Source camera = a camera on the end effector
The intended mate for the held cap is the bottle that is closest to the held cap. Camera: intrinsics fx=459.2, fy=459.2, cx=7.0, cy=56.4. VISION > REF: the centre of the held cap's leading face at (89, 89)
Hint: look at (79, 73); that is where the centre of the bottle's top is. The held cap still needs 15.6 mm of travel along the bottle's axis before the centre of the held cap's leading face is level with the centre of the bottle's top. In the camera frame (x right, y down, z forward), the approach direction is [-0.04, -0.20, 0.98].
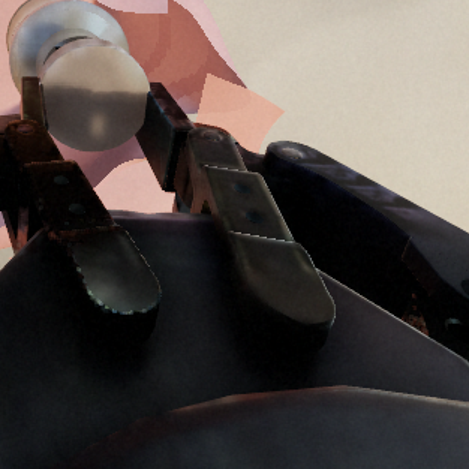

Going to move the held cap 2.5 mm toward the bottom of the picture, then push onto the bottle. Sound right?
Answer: Not yet. That move goes the wrong way. Tilt the held cap's back end 5° to the right, pivoting on its leading end. Move the held cap 2.5 mm toward the top of the picture. Then push it straight on.
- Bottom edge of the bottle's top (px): (78, 110)
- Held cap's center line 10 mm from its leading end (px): (92, 98)
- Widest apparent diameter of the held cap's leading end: 106 px
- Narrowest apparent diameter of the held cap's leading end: 100 px
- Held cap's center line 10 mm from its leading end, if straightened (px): (95, 97)
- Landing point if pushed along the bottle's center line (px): (81, 79)
